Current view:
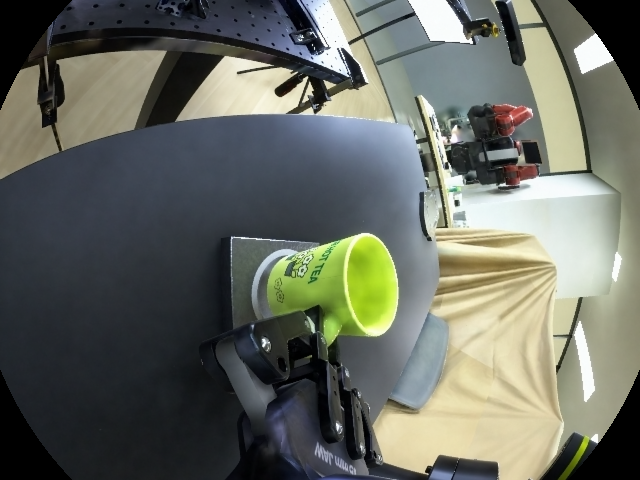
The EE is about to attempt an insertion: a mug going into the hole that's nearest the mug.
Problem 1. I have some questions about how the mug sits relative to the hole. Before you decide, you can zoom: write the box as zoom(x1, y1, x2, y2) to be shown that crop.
zoom(210, 200, 390, 380)
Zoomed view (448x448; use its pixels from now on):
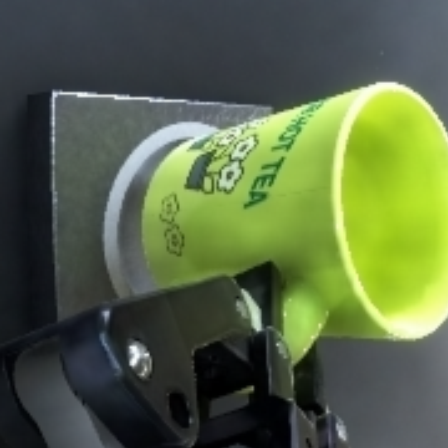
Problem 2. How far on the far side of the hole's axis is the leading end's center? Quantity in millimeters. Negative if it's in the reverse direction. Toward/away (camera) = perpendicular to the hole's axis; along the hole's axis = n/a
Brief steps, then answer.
Leading end at (220, 231), hole at (193, 229)
Gap along the axis ≈ 18.1 mm
Pushed straight in, it lands at (192, 227)
Its miss has a component of 1.8 px towards the camera
Scale that way ≈ 1.61 px/mm
Offset = 1.8 / 1.61 = 1.1 mm
=> -1.1
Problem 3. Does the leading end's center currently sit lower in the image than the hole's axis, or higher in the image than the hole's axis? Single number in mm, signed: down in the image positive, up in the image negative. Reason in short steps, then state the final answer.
Leading end at (220, 231), hole at (193, 229)
Gap along the axis ≈ 18.1 mm
Pushed straight in, it lands at (192, 227)
Its miss has a component of 2.0 px up in the image
Scale that way ≈ 2.19 px/mm
Offset = 2.0 / 2.19 = 0.9 mm
=> -0.9
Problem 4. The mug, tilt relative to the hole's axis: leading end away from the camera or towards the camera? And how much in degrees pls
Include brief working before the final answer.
Leading end at (220, 231)
50 mm back along its center line: (309, 222)
If it were straight, that would be at (314, 242)
The difference has a component of 5.9 px towards the camera
At about 1.55 px/mm, that's 5.9 / 1.55 = 3.8 mm
Its back end leans asin(3.8 / 50) = 4° that way, so its leading end points away from the camera
=> Away, 4 degrees
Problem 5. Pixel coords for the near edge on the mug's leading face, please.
(140, 221)
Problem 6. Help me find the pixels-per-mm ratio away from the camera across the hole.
1.6
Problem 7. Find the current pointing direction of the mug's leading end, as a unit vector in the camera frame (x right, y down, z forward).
[-0.73, 0.22, 0.65]
